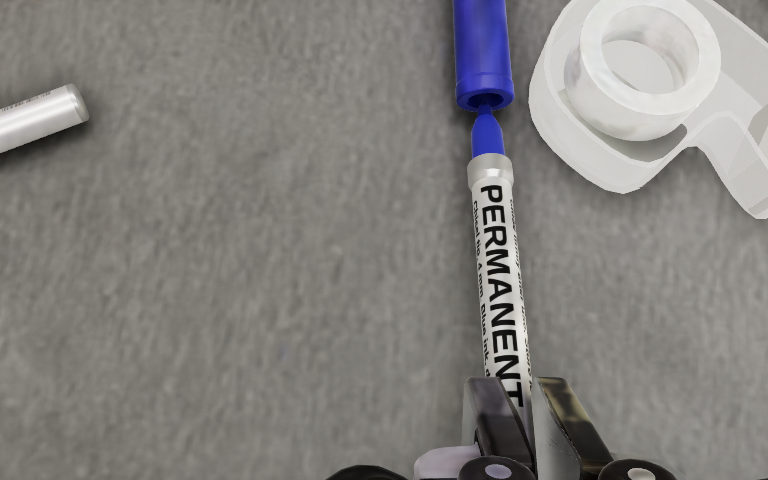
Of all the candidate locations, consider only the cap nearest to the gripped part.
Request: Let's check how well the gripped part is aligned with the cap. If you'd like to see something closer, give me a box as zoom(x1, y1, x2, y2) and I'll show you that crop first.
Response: zoom(410, 80, 550, 220)
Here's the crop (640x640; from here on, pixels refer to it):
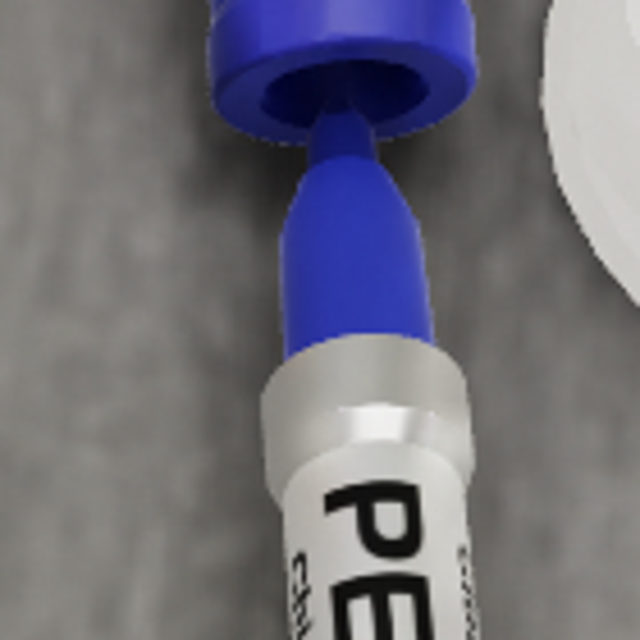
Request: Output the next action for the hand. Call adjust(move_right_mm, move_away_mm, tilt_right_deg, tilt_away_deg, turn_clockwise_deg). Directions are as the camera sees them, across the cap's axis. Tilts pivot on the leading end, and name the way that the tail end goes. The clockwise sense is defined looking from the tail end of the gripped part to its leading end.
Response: adjust(0.4, 0.1, -1, 20, 0)
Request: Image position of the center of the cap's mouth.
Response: [343, 96]
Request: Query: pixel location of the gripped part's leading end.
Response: [337, 102]
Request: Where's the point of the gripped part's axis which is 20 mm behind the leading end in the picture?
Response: [360, 359]
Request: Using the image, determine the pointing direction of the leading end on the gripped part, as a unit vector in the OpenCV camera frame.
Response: [0.01, -0.83, 0.56]
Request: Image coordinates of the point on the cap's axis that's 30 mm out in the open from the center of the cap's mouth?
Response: [374, 575]
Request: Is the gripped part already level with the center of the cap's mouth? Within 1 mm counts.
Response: yes
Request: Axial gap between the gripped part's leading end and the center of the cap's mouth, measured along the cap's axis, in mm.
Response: 0.4 mm
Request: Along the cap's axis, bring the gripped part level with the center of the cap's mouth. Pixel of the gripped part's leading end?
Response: [336, 95]
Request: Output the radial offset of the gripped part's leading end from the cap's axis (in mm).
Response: 0.4
